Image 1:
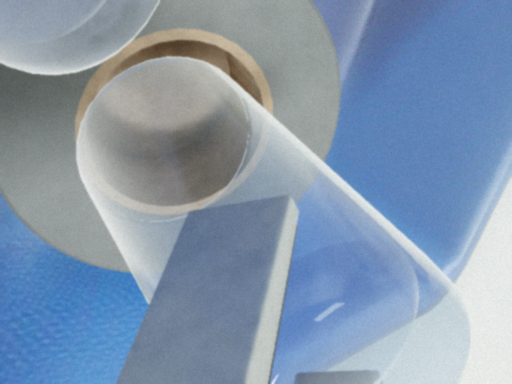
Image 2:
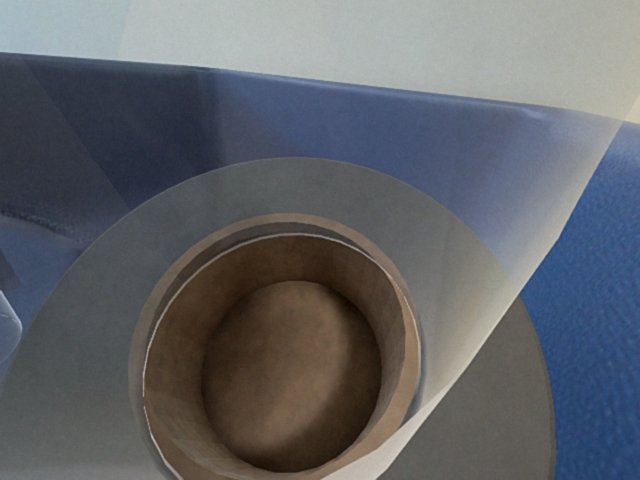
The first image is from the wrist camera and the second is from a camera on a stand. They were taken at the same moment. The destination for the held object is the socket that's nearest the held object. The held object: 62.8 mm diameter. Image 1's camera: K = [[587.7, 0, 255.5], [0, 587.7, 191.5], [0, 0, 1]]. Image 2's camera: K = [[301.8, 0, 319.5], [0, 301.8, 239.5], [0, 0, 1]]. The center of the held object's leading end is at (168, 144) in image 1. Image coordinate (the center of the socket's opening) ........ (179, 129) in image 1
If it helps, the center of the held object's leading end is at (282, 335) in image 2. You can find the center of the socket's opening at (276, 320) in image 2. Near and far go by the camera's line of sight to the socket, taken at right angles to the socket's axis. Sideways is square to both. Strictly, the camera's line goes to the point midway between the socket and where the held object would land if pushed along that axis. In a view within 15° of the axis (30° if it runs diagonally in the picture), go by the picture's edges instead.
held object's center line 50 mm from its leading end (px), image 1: (222, 213)
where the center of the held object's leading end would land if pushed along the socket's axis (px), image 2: (285, 342)
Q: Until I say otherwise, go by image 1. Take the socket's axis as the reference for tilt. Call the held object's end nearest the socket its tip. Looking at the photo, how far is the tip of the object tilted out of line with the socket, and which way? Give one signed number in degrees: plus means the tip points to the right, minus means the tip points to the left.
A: -5.0°
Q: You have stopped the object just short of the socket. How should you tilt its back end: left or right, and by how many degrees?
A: Left, 5.0°
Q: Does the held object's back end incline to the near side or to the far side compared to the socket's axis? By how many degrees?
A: near side, 0.3°
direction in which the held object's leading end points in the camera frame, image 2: [0.05, 0.64, 0.76]
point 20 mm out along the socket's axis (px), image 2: (263, 283)
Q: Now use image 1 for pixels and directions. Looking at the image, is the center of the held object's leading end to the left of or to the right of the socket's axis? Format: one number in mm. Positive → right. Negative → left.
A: -6.1
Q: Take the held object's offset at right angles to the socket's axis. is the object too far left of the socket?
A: yes
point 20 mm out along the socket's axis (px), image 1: (194, 154)
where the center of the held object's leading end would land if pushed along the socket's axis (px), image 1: (165, 138)
